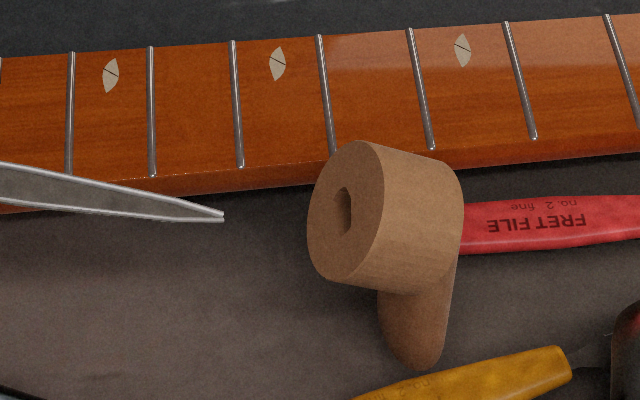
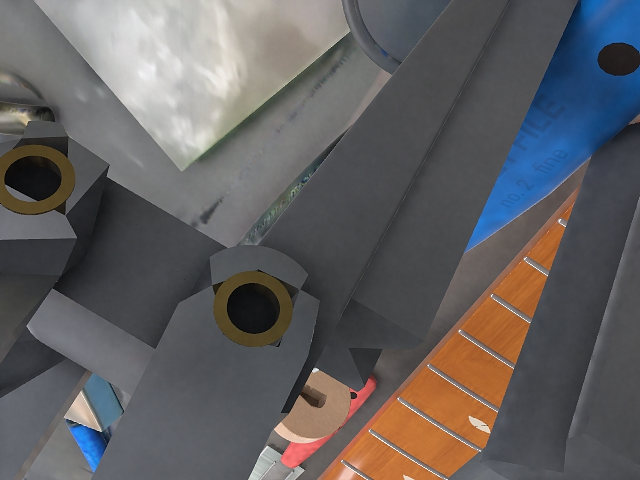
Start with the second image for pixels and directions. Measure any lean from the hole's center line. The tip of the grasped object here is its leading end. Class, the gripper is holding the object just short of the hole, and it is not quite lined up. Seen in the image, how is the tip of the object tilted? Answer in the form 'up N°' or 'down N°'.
down 3°
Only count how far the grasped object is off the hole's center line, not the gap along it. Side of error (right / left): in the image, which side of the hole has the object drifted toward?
Left
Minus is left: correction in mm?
6.6 mm
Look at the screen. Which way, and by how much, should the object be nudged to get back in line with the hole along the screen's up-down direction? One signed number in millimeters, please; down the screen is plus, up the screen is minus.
+5.5 mm
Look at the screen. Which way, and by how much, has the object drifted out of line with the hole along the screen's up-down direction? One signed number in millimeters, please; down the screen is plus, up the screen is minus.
-5.5 mm
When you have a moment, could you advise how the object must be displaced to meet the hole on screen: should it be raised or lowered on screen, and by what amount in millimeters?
Lowered, 5.5 mm
